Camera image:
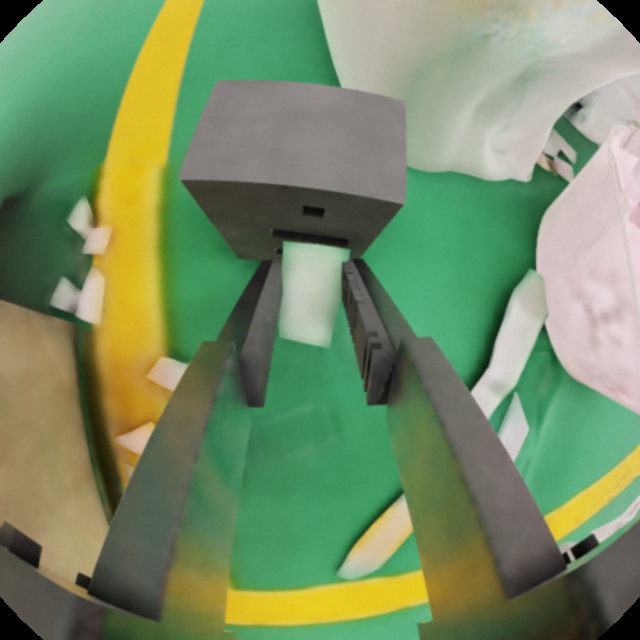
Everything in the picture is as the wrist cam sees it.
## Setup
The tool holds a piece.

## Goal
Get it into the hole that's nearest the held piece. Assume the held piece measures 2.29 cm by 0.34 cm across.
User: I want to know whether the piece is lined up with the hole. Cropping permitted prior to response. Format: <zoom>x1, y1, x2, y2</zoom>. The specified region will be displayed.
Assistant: <zoom>240, 170, 460, 390</zoom>
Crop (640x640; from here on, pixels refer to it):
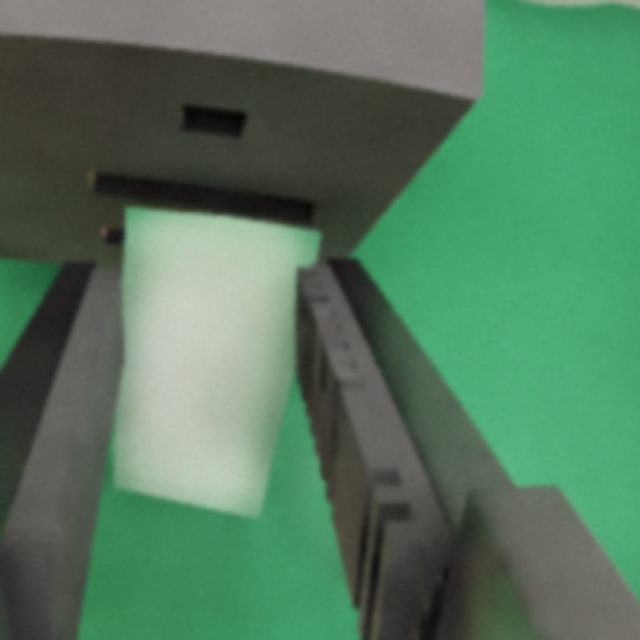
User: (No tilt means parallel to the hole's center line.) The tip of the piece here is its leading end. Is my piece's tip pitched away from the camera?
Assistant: No.
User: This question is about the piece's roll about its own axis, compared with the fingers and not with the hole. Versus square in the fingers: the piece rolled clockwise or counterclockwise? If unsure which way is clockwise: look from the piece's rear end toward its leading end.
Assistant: counterclockwise
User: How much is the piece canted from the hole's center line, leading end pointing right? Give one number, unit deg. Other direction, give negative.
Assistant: 1
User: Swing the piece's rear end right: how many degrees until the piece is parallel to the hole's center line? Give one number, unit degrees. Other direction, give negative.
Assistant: 1
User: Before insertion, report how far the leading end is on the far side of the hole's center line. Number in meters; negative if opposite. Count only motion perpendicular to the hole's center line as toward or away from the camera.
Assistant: -0.005
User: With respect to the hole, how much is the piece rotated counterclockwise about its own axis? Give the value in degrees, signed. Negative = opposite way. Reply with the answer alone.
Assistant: 7
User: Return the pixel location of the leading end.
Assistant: (224, 217)
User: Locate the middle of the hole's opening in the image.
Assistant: (202, 197)
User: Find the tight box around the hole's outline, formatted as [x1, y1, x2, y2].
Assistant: [86, 172, 319, 221]
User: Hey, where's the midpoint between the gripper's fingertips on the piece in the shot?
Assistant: (211, 311)
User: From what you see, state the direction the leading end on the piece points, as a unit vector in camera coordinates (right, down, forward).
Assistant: [0.14, -0.98, -0.15]
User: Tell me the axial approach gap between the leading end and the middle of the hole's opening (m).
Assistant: 0.004 m
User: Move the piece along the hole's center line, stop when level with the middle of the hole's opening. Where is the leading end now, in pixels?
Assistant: (228, 187)
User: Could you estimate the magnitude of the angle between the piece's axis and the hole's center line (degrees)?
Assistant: 12 degrees
